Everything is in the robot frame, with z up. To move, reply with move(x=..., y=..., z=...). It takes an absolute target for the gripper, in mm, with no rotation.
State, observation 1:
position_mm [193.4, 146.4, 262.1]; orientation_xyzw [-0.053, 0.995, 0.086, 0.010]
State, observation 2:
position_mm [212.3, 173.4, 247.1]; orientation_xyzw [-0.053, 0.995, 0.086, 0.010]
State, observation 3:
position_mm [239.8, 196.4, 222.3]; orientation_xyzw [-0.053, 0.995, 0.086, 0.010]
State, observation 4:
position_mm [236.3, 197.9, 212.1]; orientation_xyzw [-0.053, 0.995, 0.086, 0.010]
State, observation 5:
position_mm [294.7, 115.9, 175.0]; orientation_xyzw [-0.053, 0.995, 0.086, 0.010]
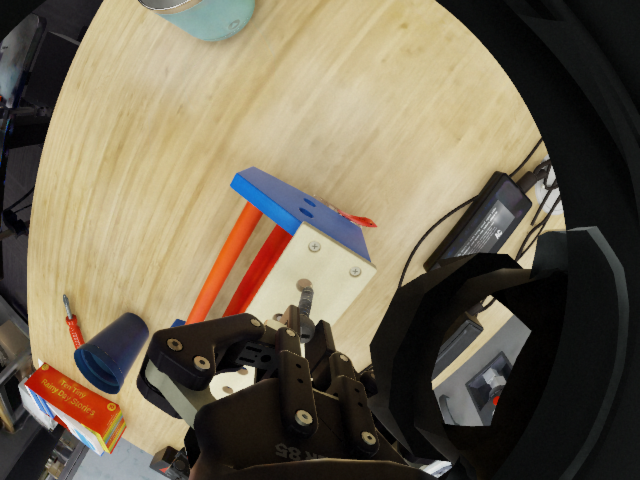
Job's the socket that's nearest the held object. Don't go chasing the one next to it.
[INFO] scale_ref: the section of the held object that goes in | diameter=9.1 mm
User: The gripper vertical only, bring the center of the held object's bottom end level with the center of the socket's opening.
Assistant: move(x=294.7, y=115.9, z=165.2)
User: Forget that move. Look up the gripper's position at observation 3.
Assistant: [239.8, 196.4, 222.3]
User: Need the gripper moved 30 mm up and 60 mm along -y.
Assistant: move(x=294.7, y=55.9, z=205.0)
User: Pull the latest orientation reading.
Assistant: [-0.053, 0.995, 0.086, 0.010]
